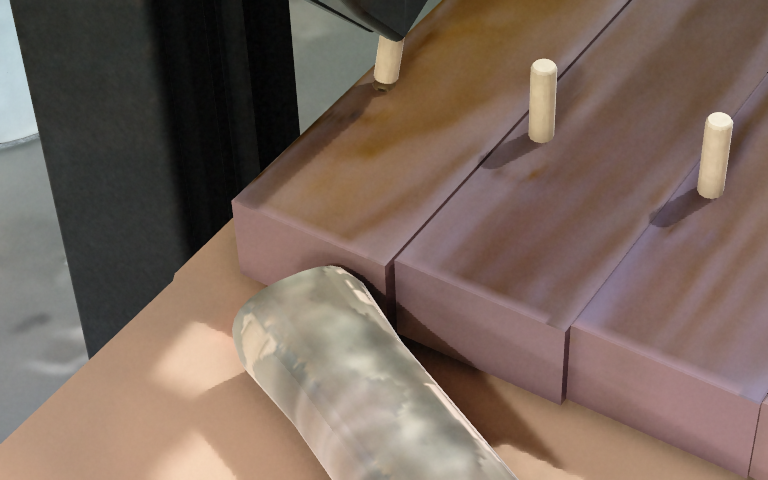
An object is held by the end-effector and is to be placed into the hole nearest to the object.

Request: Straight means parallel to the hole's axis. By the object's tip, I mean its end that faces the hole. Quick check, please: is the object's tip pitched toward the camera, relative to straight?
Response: Yes
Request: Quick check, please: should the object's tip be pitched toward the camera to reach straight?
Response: No
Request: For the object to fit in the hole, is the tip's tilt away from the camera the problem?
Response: No
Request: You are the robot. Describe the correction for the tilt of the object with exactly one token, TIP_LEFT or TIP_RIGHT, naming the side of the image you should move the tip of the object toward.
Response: TIP_RIGHT
